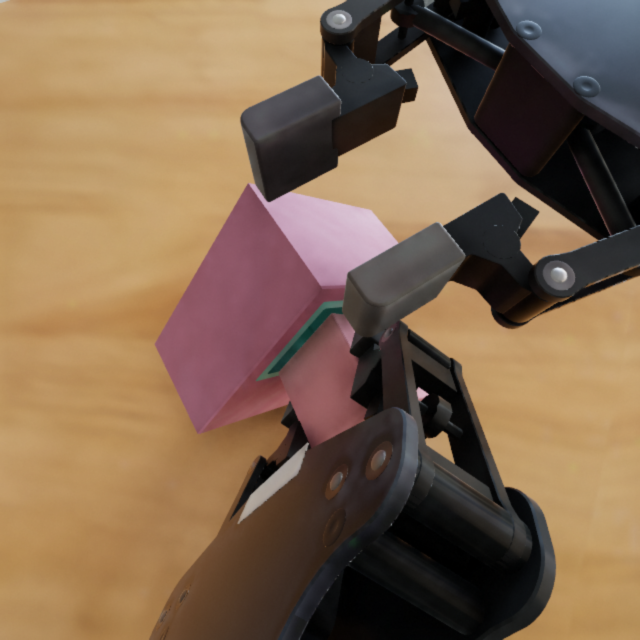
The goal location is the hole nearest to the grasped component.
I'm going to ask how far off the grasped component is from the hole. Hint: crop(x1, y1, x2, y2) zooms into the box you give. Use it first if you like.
crop(180, 200, 410, 430)
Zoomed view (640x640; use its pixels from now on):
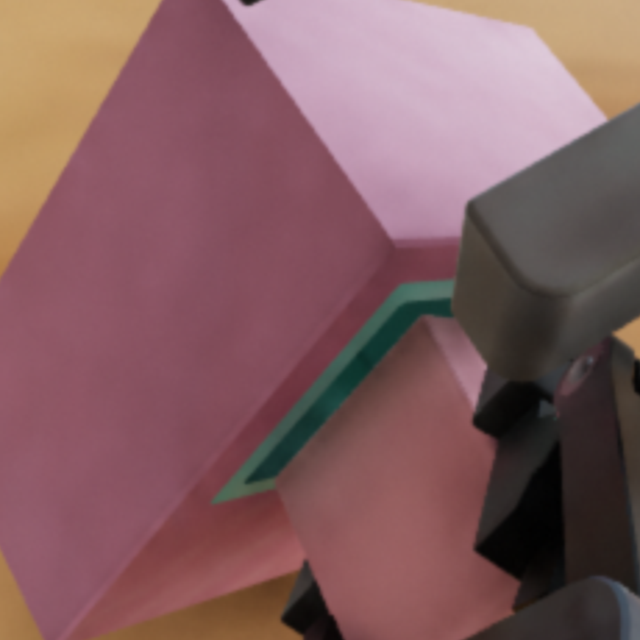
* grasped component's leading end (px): (436, 403)
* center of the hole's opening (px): (411, 383)
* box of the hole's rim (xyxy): [241, 286, 572, 485]
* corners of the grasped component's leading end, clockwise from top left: (420, 311), (597, 330), (448, 474), (269, 480)
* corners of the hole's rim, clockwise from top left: (402, 302), (572, 286), (418, 442), (241, 485)
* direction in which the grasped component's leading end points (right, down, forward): [-0.41, -0.77, 0.49]
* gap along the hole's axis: 3.0 mm
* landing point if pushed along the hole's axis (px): (422, 383)
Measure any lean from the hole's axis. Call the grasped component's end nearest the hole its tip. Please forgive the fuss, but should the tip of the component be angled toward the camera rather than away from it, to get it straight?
Yes
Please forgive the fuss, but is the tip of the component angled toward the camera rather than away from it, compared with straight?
No
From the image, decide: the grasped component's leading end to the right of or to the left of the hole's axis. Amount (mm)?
1.1 mm right
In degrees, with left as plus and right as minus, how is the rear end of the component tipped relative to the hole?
+6°
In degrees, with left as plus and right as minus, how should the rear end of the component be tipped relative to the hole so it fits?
-6°
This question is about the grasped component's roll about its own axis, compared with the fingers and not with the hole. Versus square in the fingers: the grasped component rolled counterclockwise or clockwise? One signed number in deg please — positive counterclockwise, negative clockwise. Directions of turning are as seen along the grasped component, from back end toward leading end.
-1
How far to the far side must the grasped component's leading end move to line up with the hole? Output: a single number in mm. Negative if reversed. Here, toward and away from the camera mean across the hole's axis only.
-2.5
